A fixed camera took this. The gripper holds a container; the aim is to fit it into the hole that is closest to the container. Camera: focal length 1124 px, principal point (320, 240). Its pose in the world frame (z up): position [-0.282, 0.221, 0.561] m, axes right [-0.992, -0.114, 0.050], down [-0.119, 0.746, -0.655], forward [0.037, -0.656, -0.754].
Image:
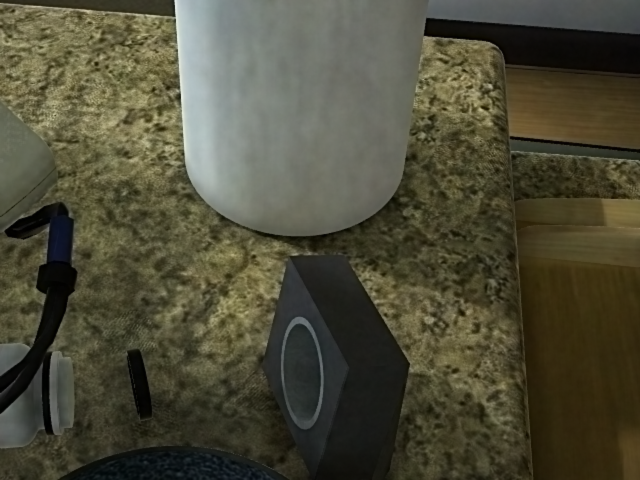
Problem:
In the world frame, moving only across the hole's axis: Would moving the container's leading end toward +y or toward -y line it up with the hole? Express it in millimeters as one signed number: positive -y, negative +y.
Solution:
+3
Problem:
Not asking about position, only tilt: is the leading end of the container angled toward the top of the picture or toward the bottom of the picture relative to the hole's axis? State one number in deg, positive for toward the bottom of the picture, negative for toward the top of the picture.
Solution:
+0.7
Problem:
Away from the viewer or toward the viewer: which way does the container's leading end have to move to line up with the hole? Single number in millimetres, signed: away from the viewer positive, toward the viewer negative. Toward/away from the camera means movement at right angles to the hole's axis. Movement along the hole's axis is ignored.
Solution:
+1
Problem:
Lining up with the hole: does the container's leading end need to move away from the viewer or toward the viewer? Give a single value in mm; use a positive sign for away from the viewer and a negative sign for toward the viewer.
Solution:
+1
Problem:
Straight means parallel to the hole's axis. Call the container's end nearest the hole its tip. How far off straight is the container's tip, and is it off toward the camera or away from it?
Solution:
16.1°, toward the camera
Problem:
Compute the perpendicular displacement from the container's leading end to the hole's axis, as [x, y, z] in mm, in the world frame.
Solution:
[1.0, -2.6, 0.2]
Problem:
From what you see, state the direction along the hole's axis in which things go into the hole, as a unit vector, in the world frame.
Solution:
[-0.90, -0.37, -0.24]
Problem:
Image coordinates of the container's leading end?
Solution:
(71, 392)
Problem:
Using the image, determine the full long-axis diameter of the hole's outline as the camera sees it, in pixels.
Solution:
99
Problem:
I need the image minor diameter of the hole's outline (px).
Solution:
37
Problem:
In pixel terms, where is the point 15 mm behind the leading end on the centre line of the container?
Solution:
(39, 393)
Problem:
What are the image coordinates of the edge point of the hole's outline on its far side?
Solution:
(283, 374)
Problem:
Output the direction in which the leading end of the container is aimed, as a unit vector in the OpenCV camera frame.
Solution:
[0.99, -0.04, 0.12]
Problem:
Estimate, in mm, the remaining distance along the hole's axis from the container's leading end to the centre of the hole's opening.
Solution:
122 mm
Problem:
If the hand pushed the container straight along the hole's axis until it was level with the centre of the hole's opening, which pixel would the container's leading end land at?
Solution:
(302, 377)
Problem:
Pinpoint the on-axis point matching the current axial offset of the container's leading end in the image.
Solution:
(70, 387)
